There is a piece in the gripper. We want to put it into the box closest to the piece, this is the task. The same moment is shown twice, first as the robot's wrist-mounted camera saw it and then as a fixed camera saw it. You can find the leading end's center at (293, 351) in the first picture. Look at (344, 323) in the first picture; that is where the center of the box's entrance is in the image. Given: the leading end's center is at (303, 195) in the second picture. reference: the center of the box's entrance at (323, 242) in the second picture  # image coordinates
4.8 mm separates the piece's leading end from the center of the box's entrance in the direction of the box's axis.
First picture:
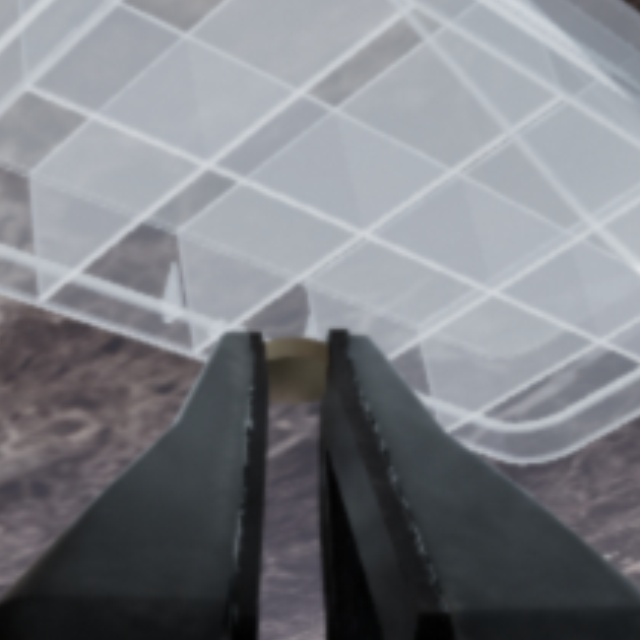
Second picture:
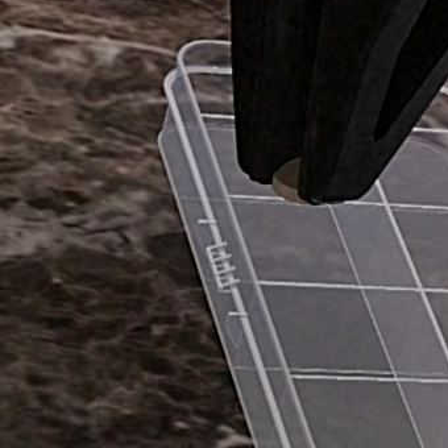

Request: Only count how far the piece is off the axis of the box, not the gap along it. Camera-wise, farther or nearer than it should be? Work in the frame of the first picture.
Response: Nearer

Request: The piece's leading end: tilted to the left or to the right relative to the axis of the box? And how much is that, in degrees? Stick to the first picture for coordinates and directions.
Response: 8.6 deg right
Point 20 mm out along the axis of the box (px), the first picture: (373, 459)
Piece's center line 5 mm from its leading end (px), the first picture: (293, 385)
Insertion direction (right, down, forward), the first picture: [-0.16, -0.87, 0.47]
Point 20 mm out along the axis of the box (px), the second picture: (350, 152)
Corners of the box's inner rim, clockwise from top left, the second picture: (228, 197), (385, 205), (419, 288), (257, 281)
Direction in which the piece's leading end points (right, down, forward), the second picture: [-0.13, 0.85, 0.51]
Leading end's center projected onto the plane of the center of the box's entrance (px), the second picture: (297, 216)
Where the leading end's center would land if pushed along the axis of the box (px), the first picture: (287, 319)

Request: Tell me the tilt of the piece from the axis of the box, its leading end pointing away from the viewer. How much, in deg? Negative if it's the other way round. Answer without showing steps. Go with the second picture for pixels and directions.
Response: -3.5

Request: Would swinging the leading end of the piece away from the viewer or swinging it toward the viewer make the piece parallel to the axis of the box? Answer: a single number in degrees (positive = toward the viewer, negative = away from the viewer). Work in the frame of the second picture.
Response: -3.5

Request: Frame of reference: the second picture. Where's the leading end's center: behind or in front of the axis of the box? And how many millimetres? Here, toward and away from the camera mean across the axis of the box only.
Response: 6 mm behind
